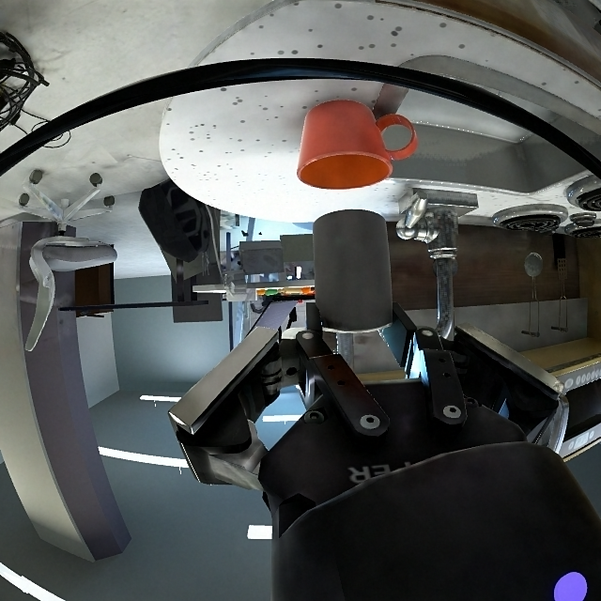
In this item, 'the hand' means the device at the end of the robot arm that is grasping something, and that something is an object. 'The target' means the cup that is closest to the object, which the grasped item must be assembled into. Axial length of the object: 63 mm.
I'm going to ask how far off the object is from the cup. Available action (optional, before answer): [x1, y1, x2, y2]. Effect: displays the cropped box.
[240, 60, 530, 350]
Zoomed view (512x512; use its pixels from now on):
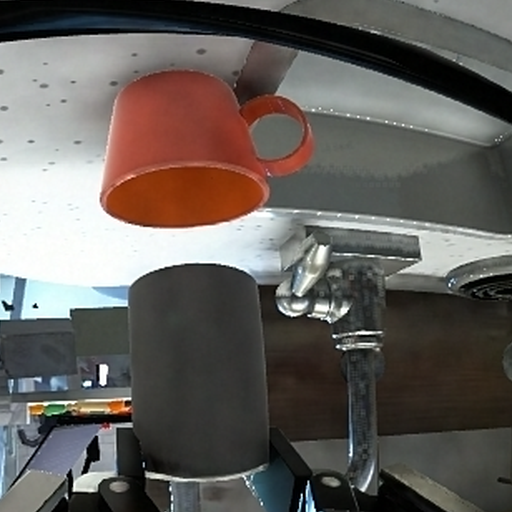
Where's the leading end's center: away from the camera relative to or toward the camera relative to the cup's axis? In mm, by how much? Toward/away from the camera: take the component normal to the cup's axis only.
Away, 0.7 mm
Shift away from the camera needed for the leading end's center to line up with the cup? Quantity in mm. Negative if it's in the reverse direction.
-0.7
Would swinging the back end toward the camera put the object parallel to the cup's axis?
No
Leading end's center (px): (192, 289)
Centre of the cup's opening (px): (185, 201)
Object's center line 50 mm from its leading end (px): (201, 439)
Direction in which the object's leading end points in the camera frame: [-0.02, -0.99, 0.15]
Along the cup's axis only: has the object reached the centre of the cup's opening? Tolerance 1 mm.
No
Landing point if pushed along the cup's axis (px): (185, 201)
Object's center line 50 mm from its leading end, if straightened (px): (200, 440)
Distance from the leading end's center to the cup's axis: 0.7 mm
